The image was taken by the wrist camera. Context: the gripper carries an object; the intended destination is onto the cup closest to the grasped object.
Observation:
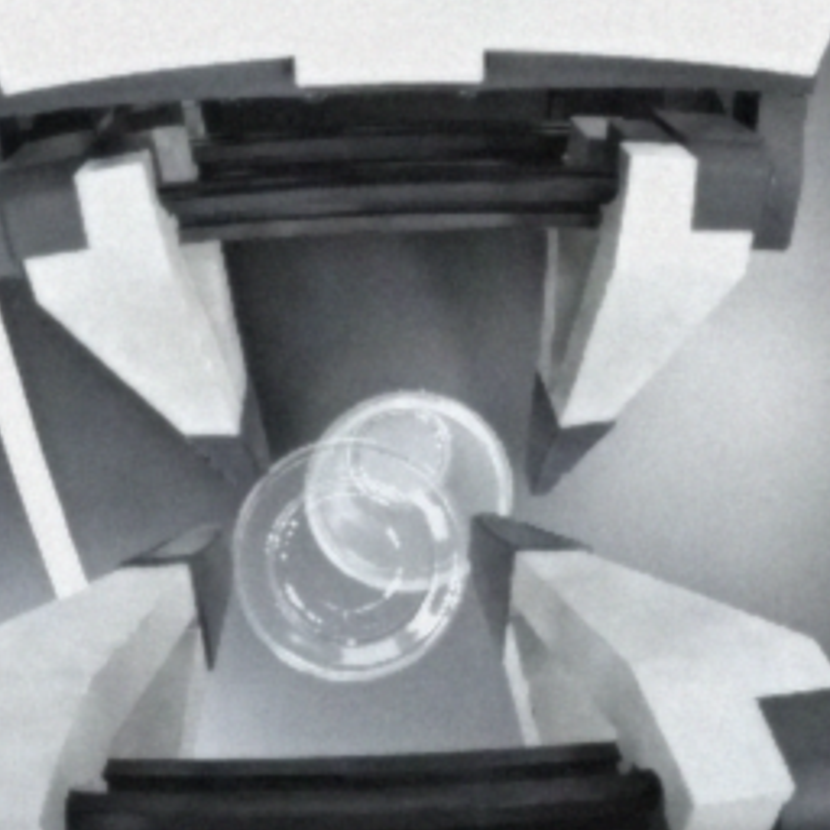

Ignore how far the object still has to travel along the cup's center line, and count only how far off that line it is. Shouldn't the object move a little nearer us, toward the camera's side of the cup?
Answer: Yes
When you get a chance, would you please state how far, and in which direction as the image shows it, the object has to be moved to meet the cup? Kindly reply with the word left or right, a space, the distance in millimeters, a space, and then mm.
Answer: right 13 mm
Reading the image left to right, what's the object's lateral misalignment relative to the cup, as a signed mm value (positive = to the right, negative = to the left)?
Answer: -13 mm
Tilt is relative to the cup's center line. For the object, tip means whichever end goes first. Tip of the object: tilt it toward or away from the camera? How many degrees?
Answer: Toward, 18°
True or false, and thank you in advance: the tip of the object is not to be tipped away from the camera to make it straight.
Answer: True
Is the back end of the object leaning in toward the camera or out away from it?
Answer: toward
